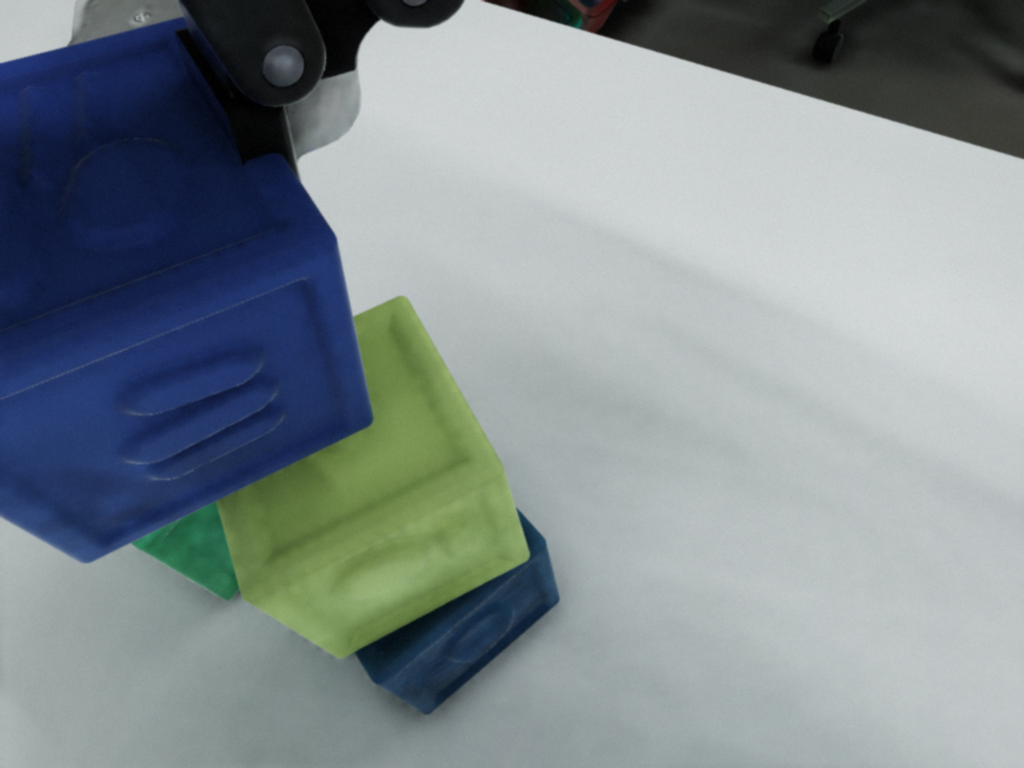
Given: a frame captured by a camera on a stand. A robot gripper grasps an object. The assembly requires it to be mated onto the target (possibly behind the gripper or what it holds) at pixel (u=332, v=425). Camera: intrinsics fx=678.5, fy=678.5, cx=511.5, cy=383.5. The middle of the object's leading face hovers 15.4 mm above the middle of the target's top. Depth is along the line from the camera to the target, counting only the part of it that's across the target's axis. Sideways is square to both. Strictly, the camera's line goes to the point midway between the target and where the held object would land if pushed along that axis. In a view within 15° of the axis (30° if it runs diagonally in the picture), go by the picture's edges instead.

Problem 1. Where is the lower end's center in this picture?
(188, 382)
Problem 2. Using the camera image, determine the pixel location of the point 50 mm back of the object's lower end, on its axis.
(59, 189)
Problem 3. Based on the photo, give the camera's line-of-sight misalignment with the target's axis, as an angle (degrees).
37°
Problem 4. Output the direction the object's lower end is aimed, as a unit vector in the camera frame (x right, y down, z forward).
[-0.07, 0.50, 0.86]
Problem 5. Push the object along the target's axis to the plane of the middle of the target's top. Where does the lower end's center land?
(226, 421)
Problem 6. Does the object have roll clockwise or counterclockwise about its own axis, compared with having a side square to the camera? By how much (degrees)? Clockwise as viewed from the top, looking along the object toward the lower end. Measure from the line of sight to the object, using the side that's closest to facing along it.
Clockwise, 7°
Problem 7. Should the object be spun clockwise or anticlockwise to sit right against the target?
clockwise
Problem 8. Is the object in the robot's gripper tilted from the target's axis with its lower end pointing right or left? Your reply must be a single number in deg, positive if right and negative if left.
-6
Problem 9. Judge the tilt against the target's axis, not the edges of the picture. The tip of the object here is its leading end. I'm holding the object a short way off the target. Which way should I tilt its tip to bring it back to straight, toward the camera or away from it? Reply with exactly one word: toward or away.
toward
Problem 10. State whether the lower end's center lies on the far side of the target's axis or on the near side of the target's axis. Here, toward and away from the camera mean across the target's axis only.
Far side
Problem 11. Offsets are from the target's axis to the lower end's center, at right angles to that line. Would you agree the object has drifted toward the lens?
No
